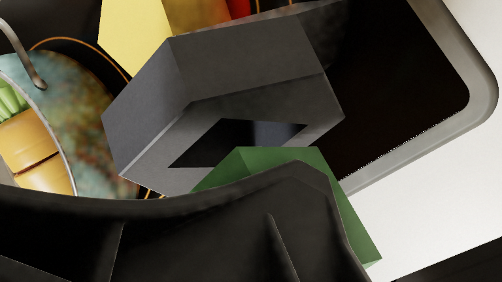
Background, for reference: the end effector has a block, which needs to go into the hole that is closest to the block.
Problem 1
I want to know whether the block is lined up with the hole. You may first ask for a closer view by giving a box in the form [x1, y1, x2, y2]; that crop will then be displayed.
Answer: [130, 2, 410, 282]
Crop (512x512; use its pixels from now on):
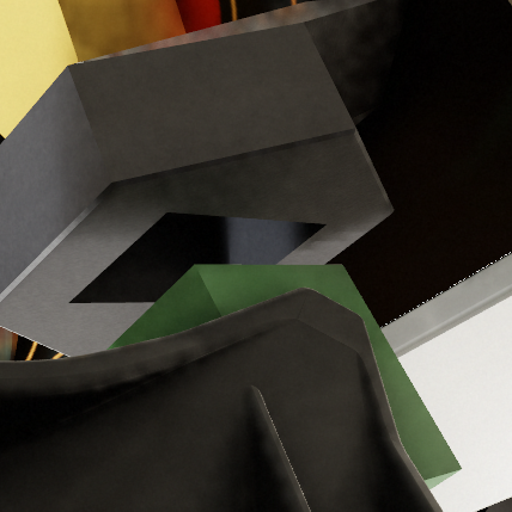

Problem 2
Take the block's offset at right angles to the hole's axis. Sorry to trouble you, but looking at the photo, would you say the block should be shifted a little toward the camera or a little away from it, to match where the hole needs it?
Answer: away

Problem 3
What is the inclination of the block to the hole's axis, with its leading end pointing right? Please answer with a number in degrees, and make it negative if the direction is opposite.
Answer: -5

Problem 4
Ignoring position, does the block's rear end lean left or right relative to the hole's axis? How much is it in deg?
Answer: Right, 5 degrees

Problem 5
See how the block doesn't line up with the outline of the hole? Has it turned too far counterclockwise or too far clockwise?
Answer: clockwise

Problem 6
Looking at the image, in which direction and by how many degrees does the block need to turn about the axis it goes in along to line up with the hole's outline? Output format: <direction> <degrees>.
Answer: counterclockwise 2

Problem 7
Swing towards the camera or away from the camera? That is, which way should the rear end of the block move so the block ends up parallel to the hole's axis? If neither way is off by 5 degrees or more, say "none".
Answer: none

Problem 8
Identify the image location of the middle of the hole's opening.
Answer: x=201, y=262

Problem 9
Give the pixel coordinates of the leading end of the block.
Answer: x=223, y=310

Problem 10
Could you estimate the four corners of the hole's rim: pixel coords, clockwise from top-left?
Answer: x=68, y=303, x=167, y=212, x=327, y=224, x=228, y=301

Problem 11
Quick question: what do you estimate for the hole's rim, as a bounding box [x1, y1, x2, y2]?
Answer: [68, 212, 327, 303]

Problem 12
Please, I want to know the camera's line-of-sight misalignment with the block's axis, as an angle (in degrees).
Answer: 70 degrees

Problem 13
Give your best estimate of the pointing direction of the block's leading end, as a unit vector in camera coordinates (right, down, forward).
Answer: [-0.43, -0.81, 0.39]

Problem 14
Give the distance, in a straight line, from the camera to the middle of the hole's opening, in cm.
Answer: 18.5 cm

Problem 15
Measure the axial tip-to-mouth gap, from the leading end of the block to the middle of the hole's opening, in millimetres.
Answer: 14.6 mm

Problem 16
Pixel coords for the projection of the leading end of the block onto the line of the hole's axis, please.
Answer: x=230, y=334

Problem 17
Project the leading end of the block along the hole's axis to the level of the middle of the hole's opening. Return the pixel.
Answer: x=193, y=234
